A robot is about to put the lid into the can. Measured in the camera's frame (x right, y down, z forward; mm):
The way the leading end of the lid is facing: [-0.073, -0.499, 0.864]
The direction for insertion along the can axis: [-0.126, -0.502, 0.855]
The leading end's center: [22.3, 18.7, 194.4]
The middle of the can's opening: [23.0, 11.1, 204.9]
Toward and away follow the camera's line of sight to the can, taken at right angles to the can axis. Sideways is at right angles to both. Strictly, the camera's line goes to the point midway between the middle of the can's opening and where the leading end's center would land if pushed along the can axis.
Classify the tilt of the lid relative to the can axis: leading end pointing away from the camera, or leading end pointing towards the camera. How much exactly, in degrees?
1° away

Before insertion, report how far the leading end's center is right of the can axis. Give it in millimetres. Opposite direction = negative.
-3

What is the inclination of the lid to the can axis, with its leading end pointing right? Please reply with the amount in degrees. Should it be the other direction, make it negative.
3
